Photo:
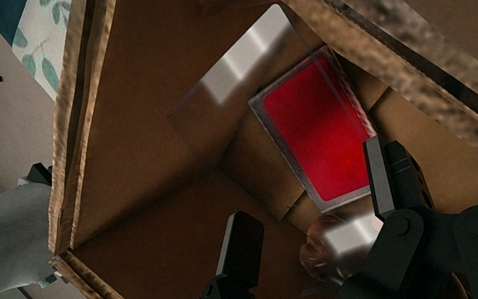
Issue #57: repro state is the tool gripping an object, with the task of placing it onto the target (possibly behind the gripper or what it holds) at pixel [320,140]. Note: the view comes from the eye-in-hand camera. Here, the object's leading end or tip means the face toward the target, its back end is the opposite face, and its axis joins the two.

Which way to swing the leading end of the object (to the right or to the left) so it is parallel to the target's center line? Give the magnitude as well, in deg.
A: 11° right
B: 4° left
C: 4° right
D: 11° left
B

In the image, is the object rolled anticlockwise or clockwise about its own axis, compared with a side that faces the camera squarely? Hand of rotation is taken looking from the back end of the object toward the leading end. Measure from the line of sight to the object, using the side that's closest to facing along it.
Clockwise

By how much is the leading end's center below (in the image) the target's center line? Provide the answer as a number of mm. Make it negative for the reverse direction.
-7.9

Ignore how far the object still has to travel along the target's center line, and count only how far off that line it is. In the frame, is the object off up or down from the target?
up

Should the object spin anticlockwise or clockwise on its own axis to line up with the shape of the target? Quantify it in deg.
Clockwise, 2°
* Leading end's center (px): x=289, y=177
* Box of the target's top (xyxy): [250, 48, 397, 213]
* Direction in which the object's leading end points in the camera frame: [0.41, -0.37, 0.83]
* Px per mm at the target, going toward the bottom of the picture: 1.1
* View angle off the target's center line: 20°

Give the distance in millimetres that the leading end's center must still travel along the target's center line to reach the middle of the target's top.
Hard to tell from this far: roughly 98 to 122 mm. A closer look would settle it.
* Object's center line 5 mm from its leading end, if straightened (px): x=286, y=180
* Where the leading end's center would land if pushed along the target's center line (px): x=332, y=132
